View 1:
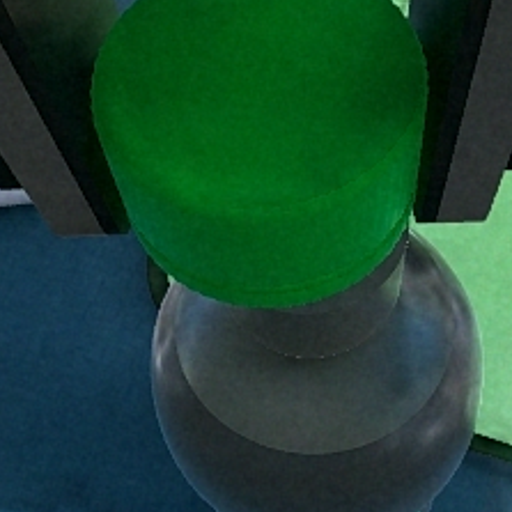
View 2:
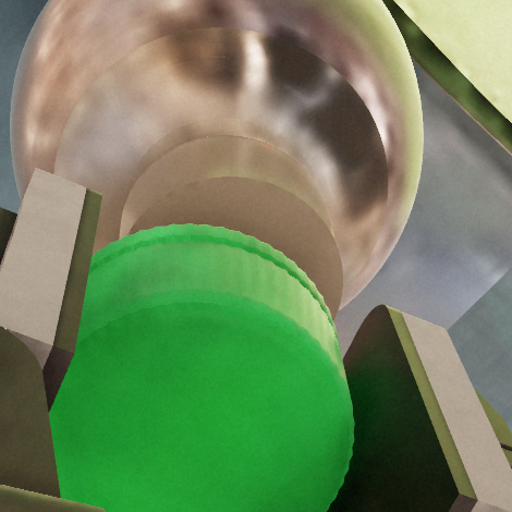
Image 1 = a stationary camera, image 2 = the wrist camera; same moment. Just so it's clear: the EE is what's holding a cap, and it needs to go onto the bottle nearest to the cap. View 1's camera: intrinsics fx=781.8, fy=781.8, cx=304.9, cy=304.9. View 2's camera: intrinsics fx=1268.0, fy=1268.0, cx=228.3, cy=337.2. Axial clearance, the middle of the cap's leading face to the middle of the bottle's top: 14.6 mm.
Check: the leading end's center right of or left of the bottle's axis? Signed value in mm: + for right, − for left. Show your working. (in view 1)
Leading end at [271, 181], bottle at [307, 220]
Gap along the axis ≈ 14.6 mm
Pushed straight on, it lands at [279, 247]
Its miss has a component of 29.8 px left
Scale that way ≈ 8.04 px/mm
Offset = 29.8 / 8.04 = 3.7 mm
Answer: -3.7

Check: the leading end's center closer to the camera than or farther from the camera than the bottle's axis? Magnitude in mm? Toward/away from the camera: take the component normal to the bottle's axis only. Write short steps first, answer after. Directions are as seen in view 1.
View 1: leading end at [271, 181], bottle at [307, 220]
View 2: leading end at [188, 361], bottle at [229, 285]
Let g be the gap along the axis, d the offset away from view 1's camera, and s the offset to the right in view 1
s ≈ -3.7 mm
In view 1 it looks 4.3 mm out along the axis: 0.51 g + 0.86 d + 0.03 s = 4.3
In view 2 it looks 7.4 mm out along the axis: 0.41 g - 0.83 d + 0.38 s = 7.4
Solving: g = 14.5 mm, d = -3.5 mm
Answer: closer, 3.5 mm

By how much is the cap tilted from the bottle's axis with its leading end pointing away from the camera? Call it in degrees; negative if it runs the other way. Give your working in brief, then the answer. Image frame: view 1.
If it were straight, the cap would be seen about 34° from end-on
It's seen about 35° from end-on
Its rear end leans 35 - 34 = 1° farther from the camera, so its leading end points closer to the camera
Answer: -1
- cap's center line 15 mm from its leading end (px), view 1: [259, 85]
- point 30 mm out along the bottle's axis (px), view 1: [296, 49]
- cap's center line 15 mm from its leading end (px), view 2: [191, 434]
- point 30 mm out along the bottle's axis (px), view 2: [240, 419]
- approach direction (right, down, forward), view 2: [-0.03, -0.44, 0.90]
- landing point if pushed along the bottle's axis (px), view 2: [187, 302]
